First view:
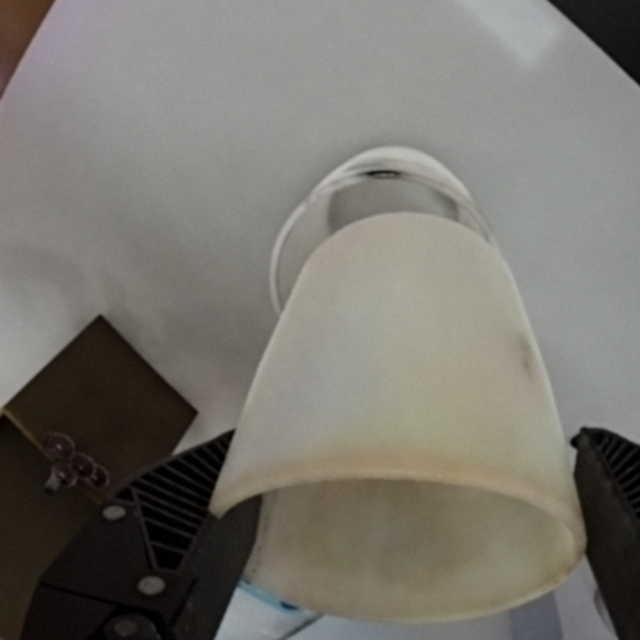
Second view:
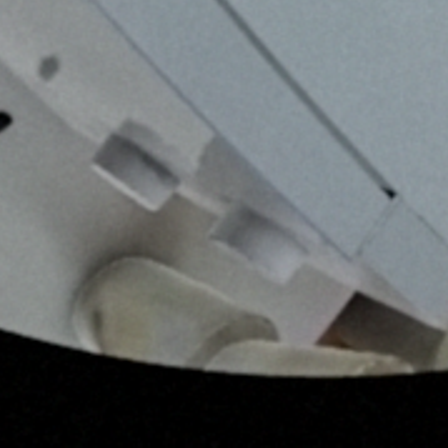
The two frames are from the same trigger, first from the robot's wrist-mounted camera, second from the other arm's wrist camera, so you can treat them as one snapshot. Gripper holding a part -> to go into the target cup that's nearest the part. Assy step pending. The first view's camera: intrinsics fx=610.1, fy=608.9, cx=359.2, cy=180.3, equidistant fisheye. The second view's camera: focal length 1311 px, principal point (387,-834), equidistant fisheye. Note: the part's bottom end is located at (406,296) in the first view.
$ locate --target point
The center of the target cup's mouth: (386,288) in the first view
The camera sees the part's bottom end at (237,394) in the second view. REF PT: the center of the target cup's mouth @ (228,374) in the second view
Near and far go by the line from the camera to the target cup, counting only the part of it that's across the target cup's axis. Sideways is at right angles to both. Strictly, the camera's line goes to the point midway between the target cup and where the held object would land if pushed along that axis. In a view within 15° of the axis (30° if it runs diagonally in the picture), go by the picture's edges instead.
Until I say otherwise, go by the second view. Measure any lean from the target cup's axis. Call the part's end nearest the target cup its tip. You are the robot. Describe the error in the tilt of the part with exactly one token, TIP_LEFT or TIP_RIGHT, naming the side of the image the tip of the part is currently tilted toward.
TIP_LEFT

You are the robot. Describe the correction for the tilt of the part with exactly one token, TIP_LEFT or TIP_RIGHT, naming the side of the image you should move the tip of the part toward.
TIP_RIGHT

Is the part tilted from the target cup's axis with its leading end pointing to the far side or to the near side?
Far side

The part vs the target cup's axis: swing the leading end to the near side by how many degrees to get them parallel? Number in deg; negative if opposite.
10
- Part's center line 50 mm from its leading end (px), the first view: (401,423)
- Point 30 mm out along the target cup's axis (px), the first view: (382,328)
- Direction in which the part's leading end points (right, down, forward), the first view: [0.09, -0.50, 0.86]
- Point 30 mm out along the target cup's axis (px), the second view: (268,398)
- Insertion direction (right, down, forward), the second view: [-0.77, 0.10, 0.63]
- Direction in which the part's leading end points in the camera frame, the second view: [-0.80, 0.36, 0.49]
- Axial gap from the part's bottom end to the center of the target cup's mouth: 15 mm
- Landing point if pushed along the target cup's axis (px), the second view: (217,381)
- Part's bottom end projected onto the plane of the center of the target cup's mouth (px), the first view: (407,278)

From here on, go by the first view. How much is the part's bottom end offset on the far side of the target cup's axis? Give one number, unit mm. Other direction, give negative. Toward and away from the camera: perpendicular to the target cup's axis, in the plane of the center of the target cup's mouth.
-4

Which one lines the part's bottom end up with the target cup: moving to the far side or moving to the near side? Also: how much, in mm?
Far side, 4 mm

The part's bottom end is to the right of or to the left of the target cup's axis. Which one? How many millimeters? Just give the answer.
Right, 7 mm

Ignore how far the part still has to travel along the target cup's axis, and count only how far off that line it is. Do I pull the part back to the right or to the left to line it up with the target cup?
left
